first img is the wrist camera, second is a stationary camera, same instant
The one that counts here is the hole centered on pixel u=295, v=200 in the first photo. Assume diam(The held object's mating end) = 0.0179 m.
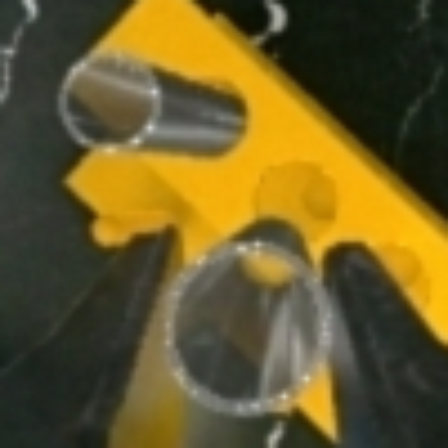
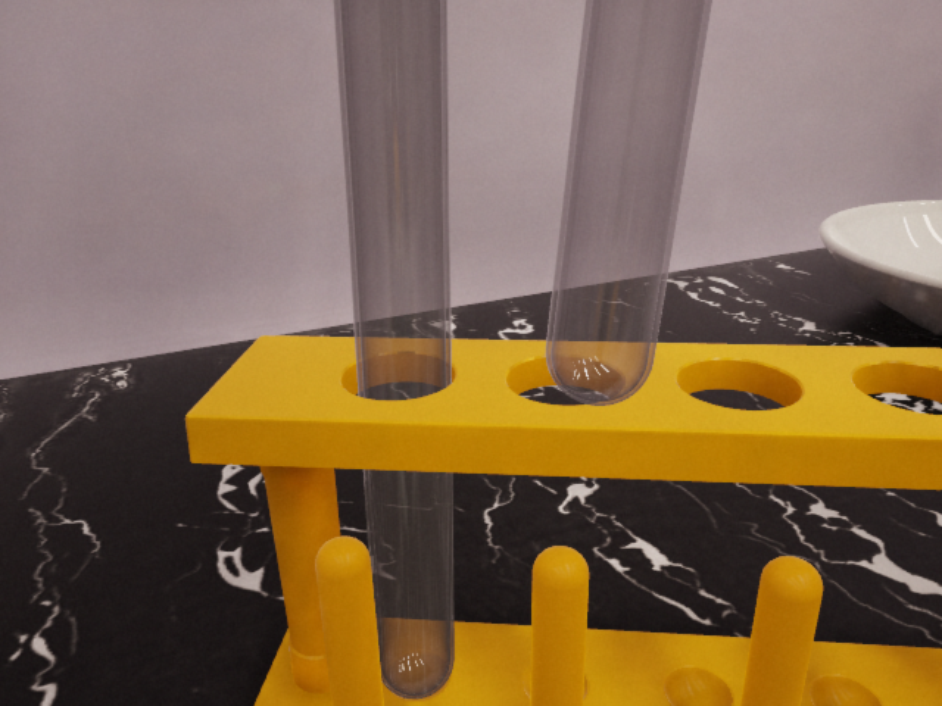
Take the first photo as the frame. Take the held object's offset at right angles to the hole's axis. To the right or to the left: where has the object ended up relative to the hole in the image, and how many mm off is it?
To the left, 6 mm
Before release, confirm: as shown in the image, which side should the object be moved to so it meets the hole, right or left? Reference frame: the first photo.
Right
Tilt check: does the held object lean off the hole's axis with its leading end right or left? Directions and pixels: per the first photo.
left
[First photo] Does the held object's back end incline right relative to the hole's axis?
yes
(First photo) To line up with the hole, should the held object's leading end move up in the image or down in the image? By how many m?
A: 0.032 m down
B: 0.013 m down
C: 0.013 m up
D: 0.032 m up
C
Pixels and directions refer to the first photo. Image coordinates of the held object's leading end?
(271, 251)
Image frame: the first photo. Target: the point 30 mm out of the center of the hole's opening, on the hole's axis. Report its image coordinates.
(279, 201)
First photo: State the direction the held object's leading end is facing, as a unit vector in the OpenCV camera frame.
[-0.02, 0.05, 1.00]
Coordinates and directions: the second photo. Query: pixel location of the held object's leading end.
(592, 401)
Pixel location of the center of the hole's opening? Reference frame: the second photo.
(564, 378)
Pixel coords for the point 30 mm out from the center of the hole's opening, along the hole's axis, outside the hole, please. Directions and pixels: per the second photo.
(569, 221)
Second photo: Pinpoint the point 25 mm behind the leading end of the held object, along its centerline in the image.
(612, 258)
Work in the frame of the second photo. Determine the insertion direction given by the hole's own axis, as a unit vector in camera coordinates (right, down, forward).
[0.02, 0.92, 0.39]
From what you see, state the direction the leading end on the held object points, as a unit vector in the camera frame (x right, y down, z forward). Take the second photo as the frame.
[-0.08, 0.94, 0.32]
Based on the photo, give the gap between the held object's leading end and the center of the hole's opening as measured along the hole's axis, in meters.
0.002
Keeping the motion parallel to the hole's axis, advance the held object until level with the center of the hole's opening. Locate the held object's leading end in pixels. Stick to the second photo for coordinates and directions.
(592, 412)
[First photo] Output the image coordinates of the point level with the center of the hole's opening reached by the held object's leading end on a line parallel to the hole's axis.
(272, 250)
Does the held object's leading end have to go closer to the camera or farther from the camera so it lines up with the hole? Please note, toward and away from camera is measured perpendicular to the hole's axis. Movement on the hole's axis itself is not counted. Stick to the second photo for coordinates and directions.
farther
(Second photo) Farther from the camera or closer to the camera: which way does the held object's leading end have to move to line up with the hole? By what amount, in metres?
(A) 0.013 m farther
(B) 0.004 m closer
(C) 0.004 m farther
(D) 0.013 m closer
A
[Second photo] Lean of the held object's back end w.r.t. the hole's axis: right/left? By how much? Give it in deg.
5° right
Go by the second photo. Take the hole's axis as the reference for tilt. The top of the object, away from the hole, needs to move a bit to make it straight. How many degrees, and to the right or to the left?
5° to the left
